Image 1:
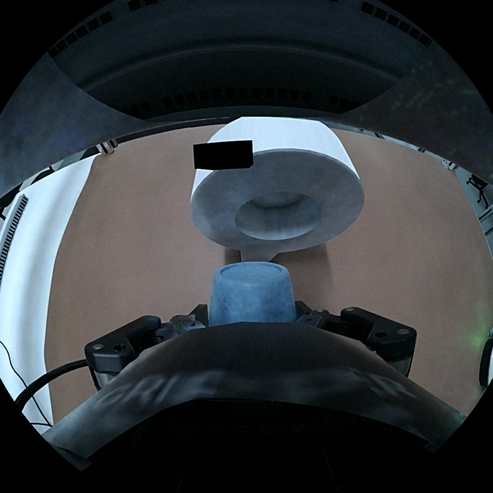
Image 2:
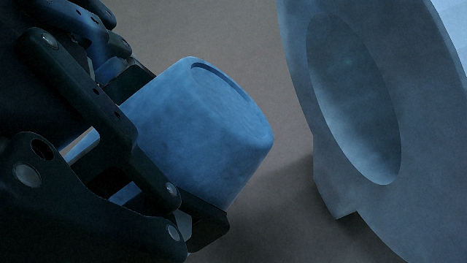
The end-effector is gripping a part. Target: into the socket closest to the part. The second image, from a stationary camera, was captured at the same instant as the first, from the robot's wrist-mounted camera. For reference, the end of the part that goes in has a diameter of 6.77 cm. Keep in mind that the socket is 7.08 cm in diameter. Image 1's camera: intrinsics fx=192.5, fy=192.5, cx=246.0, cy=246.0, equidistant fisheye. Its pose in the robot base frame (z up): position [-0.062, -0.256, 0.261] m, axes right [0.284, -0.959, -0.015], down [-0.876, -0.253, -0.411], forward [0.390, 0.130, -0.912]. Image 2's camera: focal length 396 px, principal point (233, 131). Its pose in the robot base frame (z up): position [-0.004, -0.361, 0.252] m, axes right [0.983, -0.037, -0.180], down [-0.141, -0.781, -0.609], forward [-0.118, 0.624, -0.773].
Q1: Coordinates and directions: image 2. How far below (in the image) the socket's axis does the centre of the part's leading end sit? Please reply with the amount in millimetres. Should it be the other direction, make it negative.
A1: -17.7
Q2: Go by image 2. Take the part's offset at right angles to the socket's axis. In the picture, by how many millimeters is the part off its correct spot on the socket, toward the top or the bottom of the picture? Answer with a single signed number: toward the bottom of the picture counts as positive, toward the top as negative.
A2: -17.7 mm
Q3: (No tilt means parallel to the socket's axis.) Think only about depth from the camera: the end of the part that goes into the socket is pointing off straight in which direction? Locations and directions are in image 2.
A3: Toward the camera
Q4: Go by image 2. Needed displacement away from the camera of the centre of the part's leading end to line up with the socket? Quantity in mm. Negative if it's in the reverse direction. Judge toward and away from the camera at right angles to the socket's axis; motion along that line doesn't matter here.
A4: -15.6
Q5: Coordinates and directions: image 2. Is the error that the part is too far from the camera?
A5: Yes
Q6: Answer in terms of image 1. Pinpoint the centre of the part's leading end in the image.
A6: (251, 270)
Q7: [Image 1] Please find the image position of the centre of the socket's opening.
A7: (279, 220)
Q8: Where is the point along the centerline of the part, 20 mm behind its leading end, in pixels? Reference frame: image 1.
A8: (251, 295)
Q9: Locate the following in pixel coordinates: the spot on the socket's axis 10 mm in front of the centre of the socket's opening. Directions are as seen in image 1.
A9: (280, 231)
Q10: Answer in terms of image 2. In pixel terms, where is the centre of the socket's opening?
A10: (346, 100)
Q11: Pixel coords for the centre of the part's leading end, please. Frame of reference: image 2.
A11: (231, 98)
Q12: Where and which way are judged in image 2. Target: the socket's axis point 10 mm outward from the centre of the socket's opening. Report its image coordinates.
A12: (322, 109)
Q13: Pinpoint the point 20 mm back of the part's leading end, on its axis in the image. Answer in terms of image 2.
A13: (201, 130)
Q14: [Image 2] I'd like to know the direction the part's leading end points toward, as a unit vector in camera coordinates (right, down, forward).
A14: [0.67, -0.66, -0.35]
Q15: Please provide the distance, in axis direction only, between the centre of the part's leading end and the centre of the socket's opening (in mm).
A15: 40.4
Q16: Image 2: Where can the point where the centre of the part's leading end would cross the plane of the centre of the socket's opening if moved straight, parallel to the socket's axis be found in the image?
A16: (318, 65)
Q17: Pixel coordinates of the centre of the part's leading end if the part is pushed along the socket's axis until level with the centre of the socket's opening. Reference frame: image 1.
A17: (249, 220)
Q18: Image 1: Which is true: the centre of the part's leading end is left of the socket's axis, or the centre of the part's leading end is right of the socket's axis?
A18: Left
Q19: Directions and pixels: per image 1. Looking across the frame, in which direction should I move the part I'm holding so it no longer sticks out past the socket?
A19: To the right.
